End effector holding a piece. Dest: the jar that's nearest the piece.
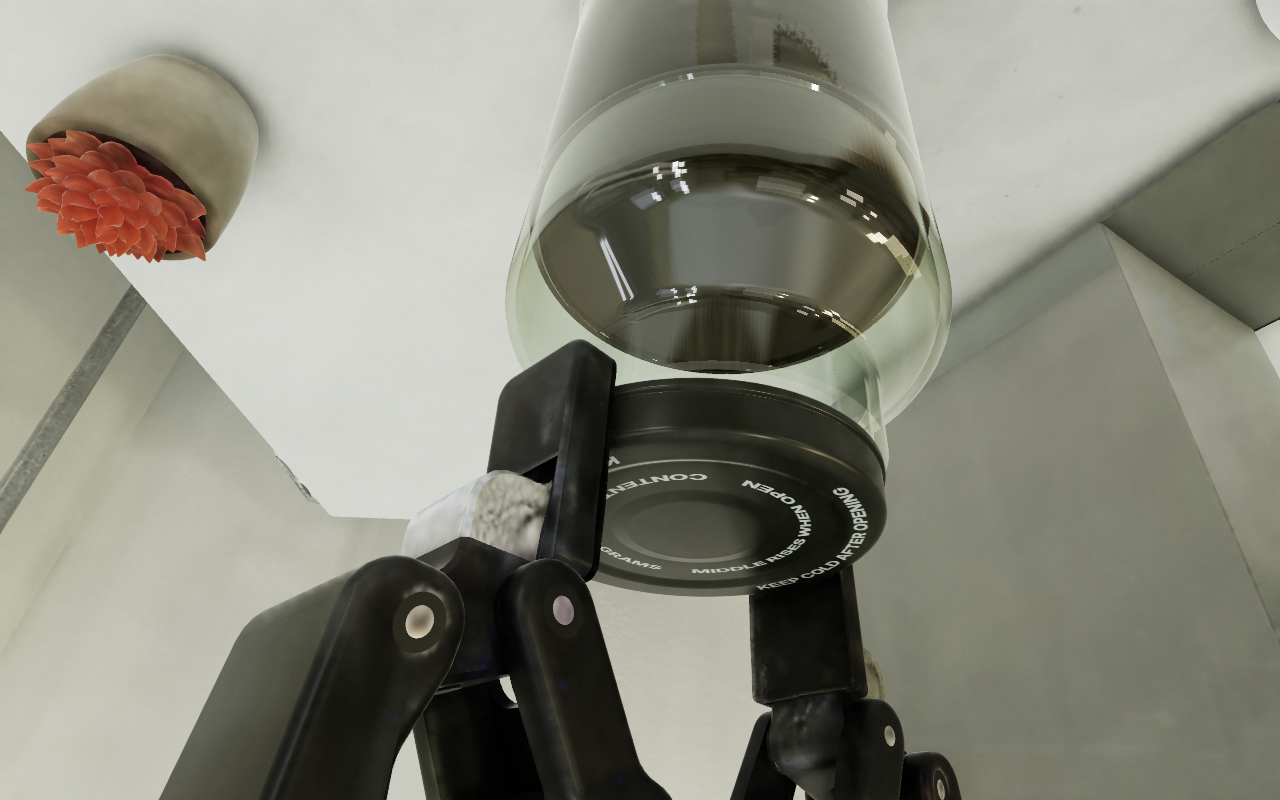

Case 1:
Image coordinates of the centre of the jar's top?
(717, 466)

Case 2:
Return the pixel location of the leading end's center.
(694, 484)

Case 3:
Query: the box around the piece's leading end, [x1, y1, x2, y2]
[512, 375, 884, 556]

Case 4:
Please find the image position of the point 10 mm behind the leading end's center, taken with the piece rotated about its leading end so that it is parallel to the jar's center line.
(692, 532)

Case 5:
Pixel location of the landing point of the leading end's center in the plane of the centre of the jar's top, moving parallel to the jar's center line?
(695, 473)

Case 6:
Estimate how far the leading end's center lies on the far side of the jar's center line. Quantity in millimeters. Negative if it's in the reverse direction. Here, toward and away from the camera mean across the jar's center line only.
2.9

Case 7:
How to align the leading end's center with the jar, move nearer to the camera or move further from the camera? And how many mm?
Nearer, 2.9 mm

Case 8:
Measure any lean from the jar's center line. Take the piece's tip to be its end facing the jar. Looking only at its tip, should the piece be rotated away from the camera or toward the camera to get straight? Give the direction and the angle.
Away from the camera, 2.7°

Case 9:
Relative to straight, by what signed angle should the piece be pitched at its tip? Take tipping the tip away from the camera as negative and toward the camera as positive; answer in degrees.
-2.7°

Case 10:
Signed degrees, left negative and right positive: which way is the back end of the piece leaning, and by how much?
+2.0°

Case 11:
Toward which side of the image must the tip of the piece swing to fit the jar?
Right
